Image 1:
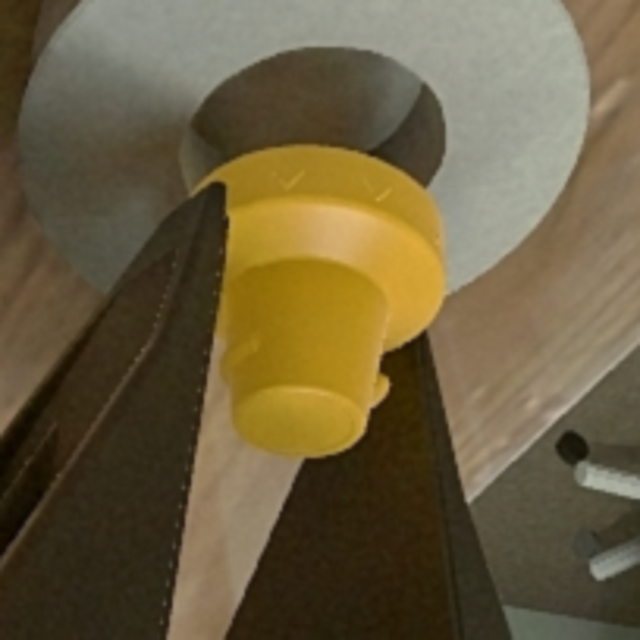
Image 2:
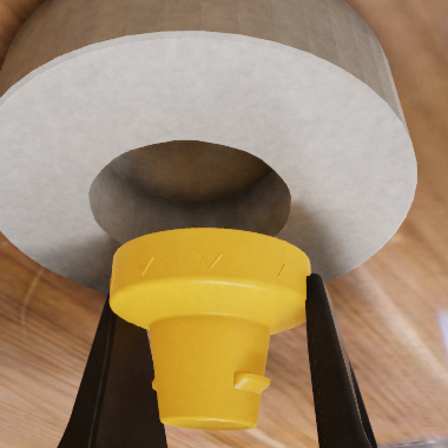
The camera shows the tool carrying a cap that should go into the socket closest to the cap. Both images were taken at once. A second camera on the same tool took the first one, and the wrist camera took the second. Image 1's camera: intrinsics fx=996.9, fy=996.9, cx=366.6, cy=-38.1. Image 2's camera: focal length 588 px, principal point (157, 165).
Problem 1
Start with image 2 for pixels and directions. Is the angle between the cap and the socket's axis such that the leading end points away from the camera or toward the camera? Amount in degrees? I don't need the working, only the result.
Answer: Toward, 11°
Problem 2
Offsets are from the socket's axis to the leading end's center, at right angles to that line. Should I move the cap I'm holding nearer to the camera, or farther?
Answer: I should move it nearer.
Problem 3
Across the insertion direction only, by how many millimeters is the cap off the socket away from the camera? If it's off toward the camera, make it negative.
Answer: +4.3 mm
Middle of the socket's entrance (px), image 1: (316, 153)
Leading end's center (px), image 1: (313, 234)
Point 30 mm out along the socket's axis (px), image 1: (342, 304)
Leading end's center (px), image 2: (210, 265)
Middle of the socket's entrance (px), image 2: (188, 208)
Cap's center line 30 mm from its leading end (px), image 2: (208, 422)
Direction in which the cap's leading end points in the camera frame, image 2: [0.06, -0.87, 0.48]
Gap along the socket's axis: 11.4 mm
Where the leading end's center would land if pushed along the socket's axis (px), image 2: (210, 220)
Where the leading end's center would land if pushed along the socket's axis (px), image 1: (305, 182)
